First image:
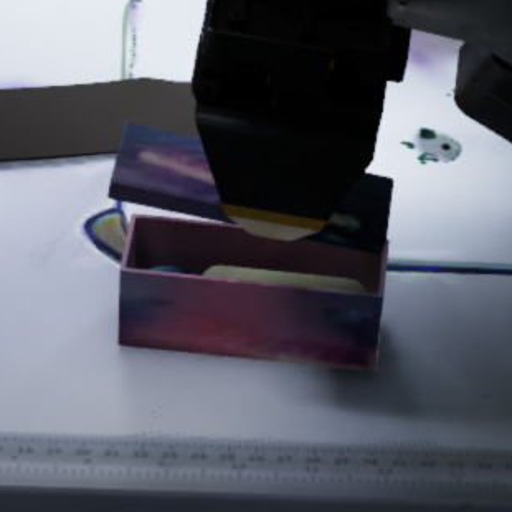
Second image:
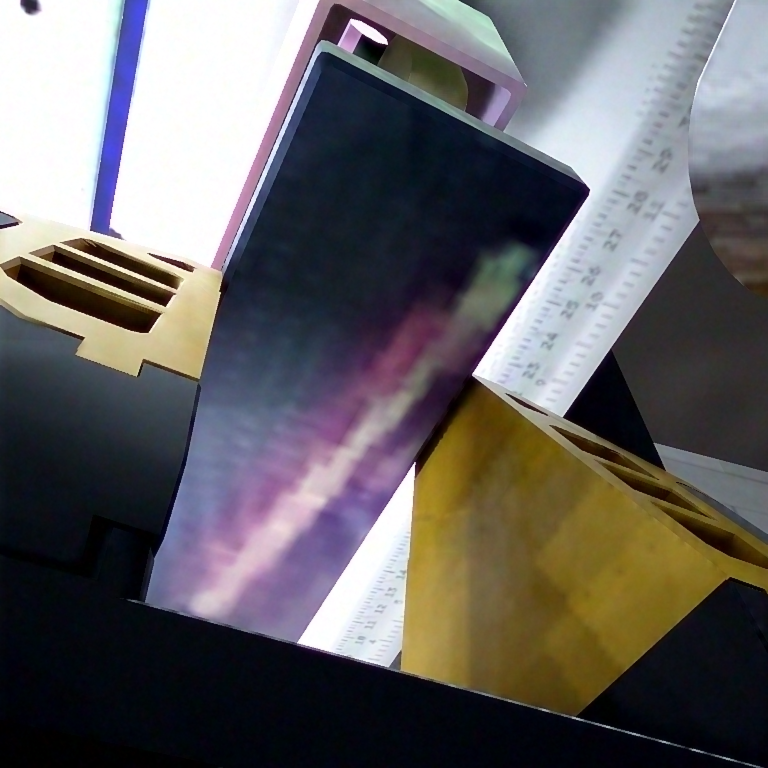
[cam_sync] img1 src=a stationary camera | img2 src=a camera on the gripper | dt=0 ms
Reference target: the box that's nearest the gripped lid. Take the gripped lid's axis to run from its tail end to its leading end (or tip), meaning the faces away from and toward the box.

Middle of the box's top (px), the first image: (255, 255)
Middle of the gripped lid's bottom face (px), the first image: (251, 196)
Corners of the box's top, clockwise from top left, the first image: (132, 214), (387, 240), (381, 297), (120, 270)
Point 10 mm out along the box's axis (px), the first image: (256, 233)
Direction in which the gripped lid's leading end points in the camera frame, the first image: [-0.20, 0.77, 0.61]
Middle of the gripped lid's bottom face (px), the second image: (298, 405)
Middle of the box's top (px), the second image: (305, 291)
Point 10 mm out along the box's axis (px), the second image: (304, 324)
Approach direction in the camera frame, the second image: [-0.05, -0.65, 0.76]
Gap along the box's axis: 26.9 mm
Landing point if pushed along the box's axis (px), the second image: (303, 304)
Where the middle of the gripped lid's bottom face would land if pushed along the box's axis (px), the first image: (247, 255)
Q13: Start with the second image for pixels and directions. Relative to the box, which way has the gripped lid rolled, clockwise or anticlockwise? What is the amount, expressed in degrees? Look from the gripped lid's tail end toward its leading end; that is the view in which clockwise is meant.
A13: Clockwise, 1°
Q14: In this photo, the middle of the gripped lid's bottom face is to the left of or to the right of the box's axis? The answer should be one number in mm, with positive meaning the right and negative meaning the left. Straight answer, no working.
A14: -0.3
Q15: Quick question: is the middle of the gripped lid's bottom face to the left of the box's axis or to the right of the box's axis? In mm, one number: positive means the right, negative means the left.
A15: -0.3
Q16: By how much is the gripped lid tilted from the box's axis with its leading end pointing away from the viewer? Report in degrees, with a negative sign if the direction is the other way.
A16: 7
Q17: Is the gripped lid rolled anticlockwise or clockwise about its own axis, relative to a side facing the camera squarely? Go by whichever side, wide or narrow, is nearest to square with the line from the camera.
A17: Clockwise
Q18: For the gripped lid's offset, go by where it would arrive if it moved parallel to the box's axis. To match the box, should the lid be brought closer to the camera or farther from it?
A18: Closer
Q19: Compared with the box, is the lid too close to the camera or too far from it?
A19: Too far
